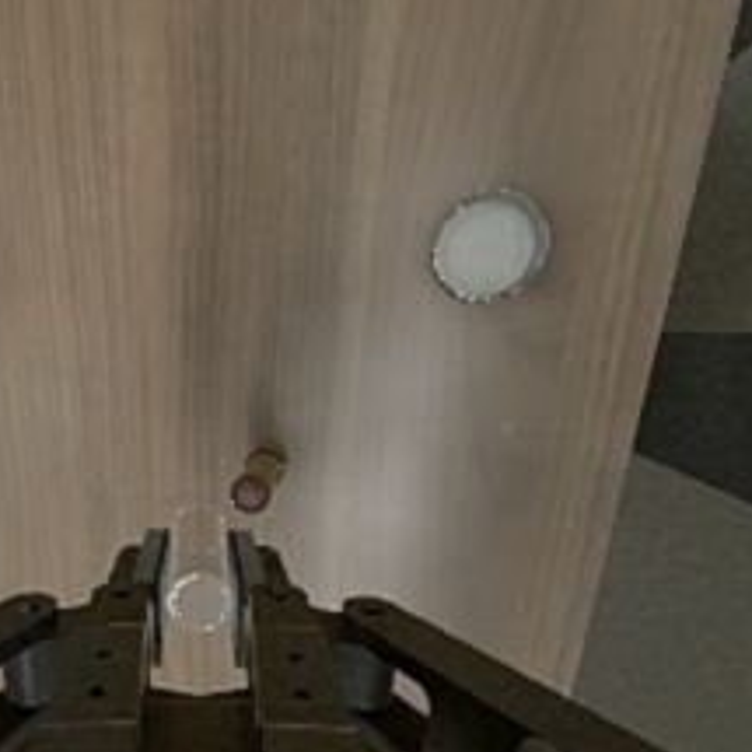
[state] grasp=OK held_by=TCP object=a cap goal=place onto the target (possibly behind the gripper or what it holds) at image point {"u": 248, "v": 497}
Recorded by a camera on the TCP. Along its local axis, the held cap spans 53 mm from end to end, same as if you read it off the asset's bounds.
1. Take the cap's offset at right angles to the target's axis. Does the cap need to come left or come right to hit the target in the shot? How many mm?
Right, 14.3 mm

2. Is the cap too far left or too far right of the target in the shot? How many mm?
Left, 14.3 mm

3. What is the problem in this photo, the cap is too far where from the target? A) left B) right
A

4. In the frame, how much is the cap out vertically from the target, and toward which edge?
6.2 mm, toward the bottom edge

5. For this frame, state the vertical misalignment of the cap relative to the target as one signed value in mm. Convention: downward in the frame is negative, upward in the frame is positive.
-6.2 mm

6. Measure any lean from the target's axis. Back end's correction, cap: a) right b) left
b

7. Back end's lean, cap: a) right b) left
a

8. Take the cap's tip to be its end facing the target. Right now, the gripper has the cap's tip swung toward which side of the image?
Left
